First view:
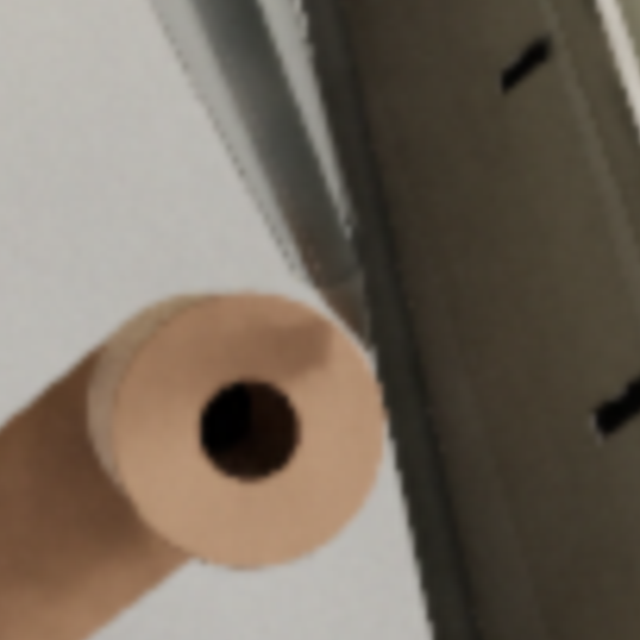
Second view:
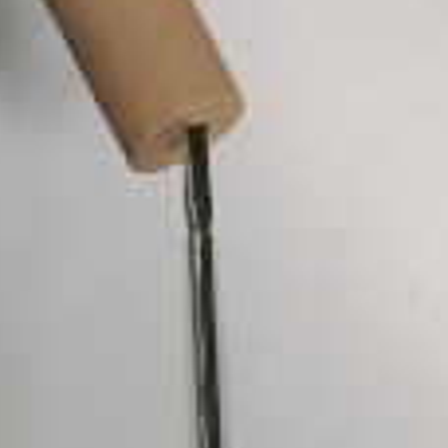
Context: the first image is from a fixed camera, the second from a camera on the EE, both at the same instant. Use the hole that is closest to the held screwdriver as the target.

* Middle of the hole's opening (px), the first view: (249, 430)
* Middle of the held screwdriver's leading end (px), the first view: (359, 333)
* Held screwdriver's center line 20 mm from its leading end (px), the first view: (310, 213)
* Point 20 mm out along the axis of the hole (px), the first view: (287, 449)
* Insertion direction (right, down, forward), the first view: [-0.09, 0.04, 1.00]
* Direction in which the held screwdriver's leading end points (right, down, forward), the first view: [0.18, 0.37, 0.91]
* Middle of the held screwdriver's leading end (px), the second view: (194, 126)
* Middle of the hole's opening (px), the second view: (188, 137)
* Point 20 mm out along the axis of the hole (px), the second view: (261, 278)
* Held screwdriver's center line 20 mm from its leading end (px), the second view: (202, 291)
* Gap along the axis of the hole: 2 mm
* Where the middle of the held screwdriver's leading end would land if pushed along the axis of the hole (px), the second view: (186, 111)
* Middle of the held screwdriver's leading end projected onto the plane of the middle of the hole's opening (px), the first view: (354, 333)

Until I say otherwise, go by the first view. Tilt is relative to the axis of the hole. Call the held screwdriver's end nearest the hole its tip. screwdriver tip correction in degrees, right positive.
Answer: -15.0

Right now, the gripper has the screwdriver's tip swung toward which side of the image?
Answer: Right

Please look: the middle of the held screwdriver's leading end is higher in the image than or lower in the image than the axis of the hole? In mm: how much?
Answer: 6 mm higher

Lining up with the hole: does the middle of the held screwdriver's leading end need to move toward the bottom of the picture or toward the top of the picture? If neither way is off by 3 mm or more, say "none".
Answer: Down

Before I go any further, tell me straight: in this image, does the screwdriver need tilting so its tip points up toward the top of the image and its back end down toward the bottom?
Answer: Yes

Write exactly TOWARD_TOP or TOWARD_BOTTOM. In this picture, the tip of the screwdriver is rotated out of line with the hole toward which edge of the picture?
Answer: TOWARD_BOTTOM
